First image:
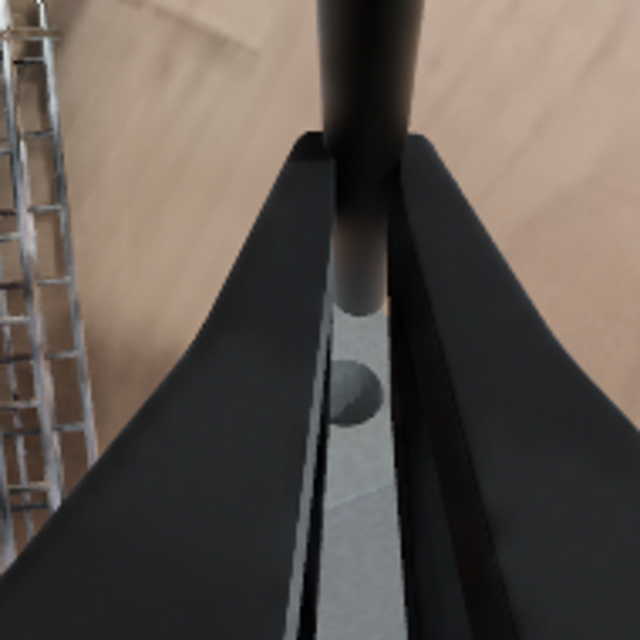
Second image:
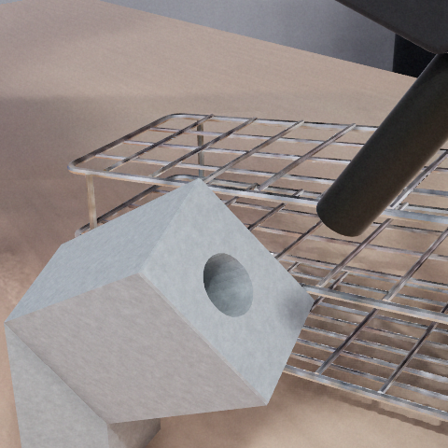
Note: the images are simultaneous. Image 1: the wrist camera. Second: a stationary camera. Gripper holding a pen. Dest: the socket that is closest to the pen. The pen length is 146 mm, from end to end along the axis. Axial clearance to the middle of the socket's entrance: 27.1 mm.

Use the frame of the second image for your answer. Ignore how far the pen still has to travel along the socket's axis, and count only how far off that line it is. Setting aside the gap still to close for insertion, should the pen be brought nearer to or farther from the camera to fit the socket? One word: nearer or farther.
farther
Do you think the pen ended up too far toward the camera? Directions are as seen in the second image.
Yes
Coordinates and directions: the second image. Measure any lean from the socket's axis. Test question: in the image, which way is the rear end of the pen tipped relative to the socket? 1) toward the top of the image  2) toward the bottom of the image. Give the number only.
1
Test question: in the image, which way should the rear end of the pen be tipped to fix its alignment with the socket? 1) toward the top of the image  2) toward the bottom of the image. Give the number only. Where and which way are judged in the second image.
2
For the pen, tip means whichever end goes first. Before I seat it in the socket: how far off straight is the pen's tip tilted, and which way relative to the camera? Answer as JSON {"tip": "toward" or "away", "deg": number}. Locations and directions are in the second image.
{"tip": "away", "deg": 4}
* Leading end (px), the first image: x=359, y=288
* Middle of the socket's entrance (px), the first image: x=344, y=391
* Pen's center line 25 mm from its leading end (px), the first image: x=362, y=221
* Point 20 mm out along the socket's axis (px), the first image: x=345, y=298
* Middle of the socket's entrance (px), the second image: x=228, y=284
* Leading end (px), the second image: x=338, y=219
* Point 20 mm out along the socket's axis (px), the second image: x=320, y=256
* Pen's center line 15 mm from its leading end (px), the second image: x=399, y=146
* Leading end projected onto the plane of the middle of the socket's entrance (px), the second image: x=210, y=264
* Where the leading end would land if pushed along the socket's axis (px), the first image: x=356, y=420
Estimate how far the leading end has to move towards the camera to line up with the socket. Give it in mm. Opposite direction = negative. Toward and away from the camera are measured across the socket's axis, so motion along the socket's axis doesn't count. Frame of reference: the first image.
-4.8
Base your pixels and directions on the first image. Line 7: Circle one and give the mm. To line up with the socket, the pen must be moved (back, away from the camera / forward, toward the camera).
Back, away from the camera, 4.8 mm
